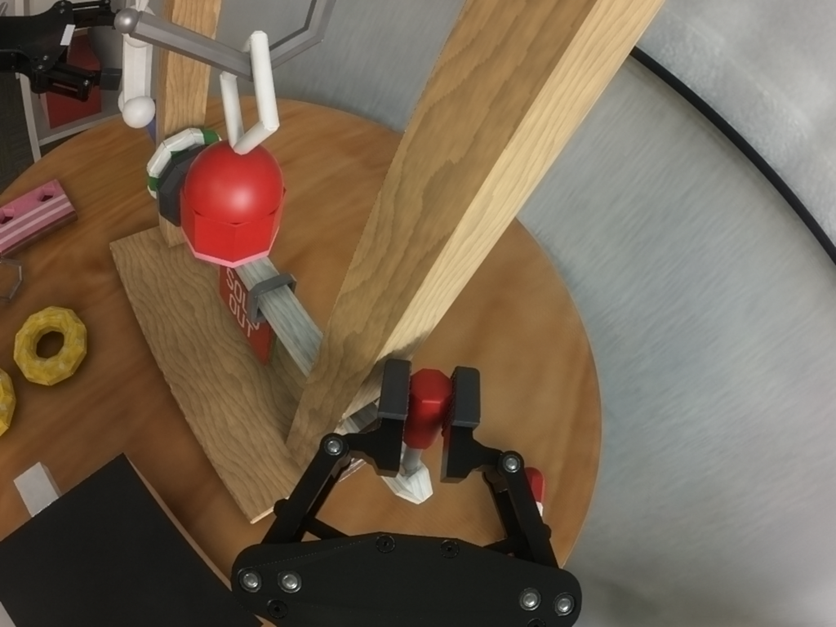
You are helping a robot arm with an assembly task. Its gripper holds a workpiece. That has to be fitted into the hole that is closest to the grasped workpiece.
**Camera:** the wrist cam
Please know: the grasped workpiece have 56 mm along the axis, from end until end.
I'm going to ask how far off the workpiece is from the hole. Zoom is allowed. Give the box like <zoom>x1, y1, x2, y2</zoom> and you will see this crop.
<zoom>370, 420, 470, 520</zoom>
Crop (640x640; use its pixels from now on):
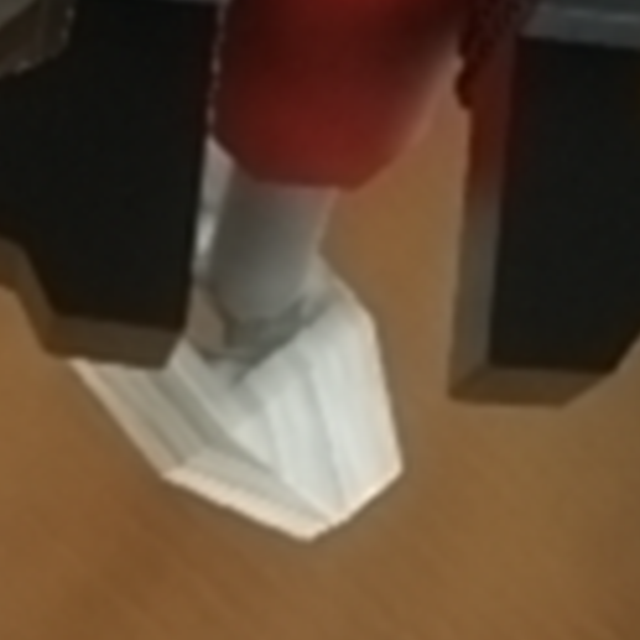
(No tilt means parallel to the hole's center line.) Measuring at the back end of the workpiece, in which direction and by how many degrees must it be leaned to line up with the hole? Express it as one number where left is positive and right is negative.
-13°
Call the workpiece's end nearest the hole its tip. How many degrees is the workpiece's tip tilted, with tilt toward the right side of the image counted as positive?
13°
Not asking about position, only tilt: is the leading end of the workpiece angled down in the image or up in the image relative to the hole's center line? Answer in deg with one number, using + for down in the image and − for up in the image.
9
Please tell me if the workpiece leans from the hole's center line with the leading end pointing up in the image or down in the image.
down
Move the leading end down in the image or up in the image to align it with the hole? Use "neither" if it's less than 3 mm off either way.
neither
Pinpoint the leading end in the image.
[246, 301]
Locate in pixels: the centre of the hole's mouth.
[233, 289]
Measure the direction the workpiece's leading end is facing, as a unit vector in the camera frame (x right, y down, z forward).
[-0.14, 0.72, 0.68]
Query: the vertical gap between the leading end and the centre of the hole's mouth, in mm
1 mm
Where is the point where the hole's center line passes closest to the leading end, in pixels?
[240, 284]
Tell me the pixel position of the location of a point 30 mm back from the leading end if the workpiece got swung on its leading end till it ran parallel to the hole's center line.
[444, 149]
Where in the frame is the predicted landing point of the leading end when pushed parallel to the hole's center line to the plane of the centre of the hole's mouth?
[239, 306]
